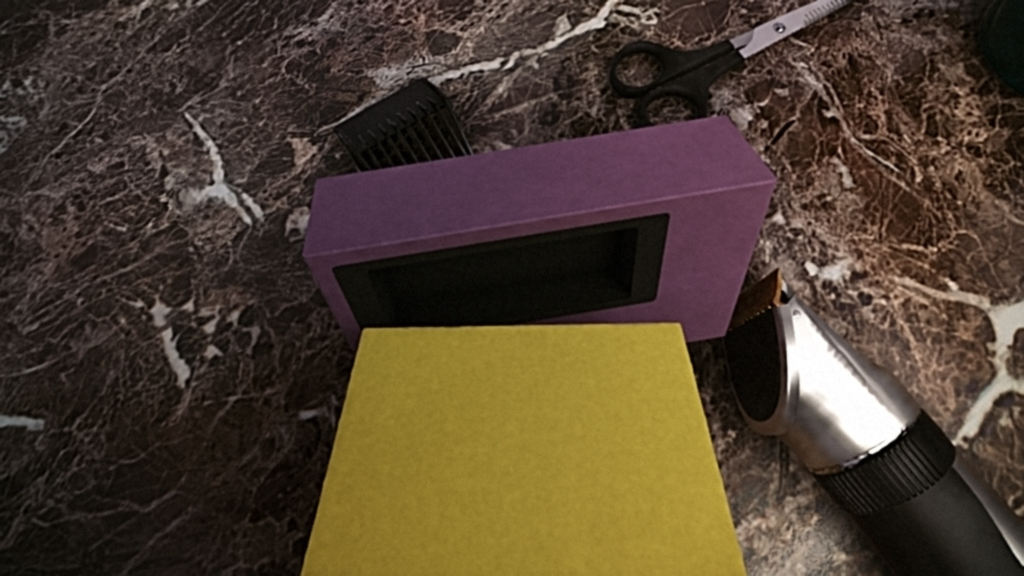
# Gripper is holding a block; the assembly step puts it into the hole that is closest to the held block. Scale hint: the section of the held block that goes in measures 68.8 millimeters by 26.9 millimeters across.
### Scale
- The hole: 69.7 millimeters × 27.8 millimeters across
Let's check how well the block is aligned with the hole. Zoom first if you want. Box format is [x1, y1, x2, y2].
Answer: [180, 66, 690, 576]
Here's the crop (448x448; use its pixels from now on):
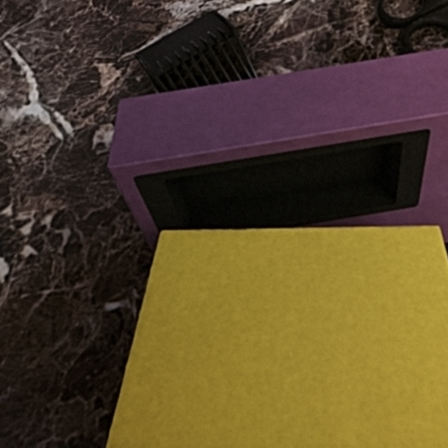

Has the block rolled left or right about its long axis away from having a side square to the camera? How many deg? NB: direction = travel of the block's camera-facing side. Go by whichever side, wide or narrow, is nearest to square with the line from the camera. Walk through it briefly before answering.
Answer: Across its leading end, its midline runs from (171, 259) to (430, 255)
Square to the camera, that would run from (170, 257) to (430, 257)
So it's rolled about 1° left
So: Left, 1°

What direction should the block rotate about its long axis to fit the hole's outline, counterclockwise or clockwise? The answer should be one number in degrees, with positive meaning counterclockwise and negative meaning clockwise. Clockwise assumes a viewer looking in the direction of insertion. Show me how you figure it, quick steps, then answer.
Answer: Across its leading end, its midline runs from (171, 259) to (430, 255)
Matched to the hole, that would run from (173, 263) to (431, 251)
So it's rolled about 3° clockwise
So: +3

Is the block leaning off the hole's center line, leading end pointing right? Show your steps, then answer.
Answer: Leading end at (300, 257)
30 mm back along its center line: (300, 368)
If it were straight, that would be at (320, 367)
The difference has a component of 19.6 px left
At about 4.51 px/mm, that's 19.6 / 4.51 = 4.3 mm
Its tail end leans asin(4.3 / 30) = 8° that way, so its leading end points right
So: Yes

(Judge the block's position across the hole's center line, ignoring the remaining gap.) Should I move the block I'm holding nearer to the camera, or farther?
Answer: I should move it farther.
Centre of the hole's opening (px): (288, 192)
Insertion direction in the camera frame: [-0.14, -0.72, 0.68]
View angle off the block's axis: 55°
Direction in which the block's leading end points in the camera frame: [0.01, -0.73, 0.68]
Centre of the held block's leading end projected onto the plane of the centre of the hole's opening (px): (286, 186)
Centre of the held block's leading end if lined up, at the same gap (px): (301, 264)
